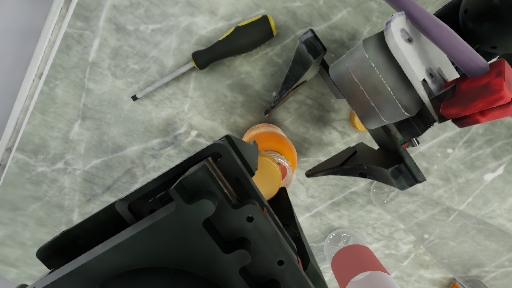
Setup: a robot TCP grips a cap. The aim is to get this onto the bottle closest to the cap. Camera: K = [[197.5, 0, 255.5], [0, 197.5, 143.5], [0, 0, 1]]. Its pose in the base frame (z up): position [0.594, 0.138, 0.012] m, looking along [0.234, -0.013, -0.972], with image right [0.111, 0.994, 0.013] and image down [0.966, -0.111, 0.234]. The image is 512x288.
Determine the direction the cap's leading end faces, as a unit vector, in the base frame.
[0.03, -0.04, -1.00]

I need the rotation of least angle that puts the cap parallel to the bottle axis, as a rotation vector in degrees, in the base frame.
[2, 1, 0]

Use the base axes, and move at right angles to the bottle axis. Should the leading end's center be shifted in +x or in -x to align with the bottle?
+x

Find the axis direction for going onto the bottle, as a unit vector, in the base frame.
[0.00, 0.00, -1.00]

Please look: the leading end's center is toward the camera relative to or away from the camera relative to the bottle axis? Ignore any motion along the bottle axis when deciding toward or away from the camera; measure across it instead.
toward

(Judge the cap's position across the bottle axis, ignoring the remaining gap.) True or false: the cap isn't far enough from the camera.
True

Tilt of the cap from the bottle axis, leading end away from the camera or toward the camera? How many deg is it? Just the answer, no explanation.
away, 1 degree
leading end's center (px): (255, 173)
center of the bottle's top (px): (271, 178)
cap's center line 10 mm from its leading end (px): (255, 178)
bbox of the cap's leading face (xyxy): [230, 149, 279, 196]
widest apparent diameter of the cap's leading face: 49 px
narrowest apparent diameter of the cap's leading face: 46 px
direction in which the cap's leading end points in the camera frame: [-0.05, -0.20, 0.98]
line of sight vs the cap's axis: 21 degrees
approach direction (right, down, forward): [-0.01, -0.23, 0.97]
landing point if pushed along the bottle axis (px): (255, 171)
